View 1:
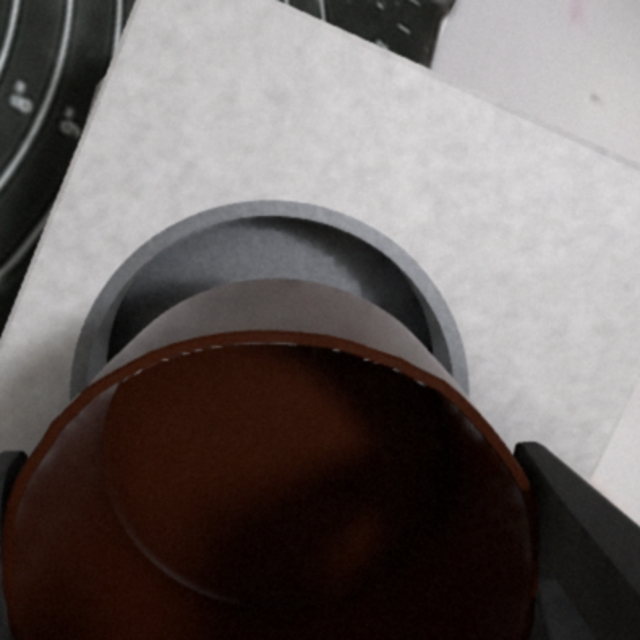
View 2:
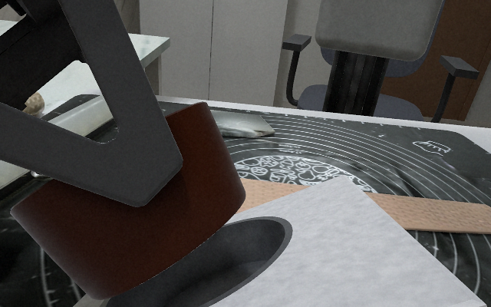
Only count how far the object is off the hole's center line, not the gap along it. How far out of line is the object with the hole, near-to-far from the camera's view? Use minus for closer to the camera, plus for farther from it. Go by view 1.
+4.2 mm

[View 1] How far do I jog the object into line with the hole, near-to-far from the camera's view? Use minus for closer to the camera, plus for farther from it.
-4.2 mm

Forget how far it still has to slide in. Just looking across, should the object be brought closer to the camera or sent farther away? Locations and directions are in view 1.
closer

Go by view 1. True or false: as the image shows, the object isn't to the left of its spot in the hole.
True

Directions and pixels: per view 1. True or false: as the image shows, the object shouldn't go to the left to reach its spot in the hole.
False

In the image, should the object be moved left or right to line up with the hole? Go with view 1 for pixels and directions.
Left

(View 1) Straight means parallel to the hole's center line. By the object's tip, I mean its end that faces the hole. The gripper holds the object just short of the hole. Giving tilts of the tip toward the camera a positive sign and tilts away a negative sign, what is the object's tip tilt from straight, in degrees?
+9°

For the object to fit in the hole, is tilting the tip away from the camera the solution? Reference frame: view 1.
Yes
